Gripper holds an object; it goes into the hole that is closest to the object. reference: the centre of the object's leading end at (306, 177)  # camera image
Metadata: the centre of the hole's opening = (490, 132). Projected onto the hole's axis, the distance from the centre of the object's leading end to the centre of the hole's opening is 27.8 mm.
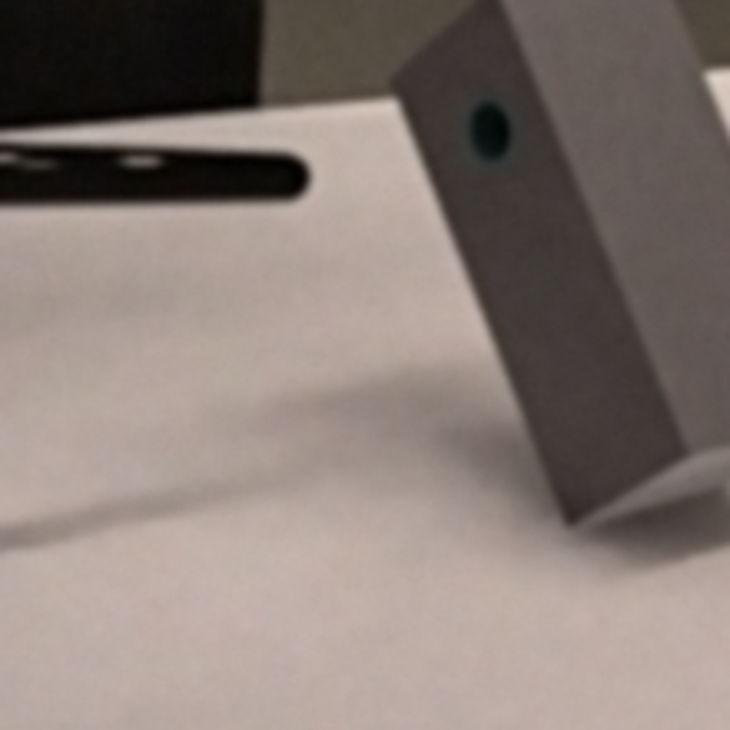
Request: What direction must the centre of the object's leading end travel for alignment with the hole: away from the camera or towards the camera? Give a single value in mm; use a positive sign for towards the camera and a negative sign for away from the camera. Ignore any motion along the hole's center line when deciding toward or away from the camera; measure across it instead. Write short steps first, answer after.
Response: Leading end at (306, 177), hole at (490, 132)
Gap along the axis ≈ 27.8 mm
Pushed straight in, it lands at (503, 155)
Its miss has a component of 10.5 px towards the camera
Scale that way ≈ 5.75 px/mm
Offset = 10.5 / 5.75 = 1.8 mm
=> -1.8

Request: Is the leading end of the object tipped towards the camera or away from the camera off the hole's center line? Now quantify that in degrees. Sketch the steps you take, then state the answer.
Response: If it were straight, the object would be seen about 54° from end-on
It's seen about 52° from end-on
Its tail end leans 54 - 52 = 2° towards the camera, so its leading end points away from the camera
=> Away, 2°

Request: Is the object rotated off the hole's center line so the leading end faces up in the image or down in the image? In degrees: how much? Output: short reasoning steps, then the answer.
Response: Leading end at (306, 177)
30 mm back along its center line: (54, 175)
If it were straight, that would be at (52, 206)
The difference has a component of 31.5 px up in the image
At about 10.47 px/mm, that's 31.5 / 10.47 = 3.0 mm
Its tail end leans asin(3.0 / 30) = 6° that way, so its leading end points down in the image
=> Down, 6°

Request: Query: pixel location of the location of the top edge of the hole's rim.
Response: (486, 101)

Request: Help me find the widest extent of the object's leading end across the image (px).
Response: 45 px

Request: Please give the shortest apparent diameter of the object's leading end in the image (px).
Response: 28 px

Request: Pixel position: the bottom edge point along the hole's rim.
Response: (493, 162)

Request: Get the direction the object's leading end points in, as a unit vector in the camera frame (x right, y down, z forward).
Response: [0.67, -0.02, 0.75]
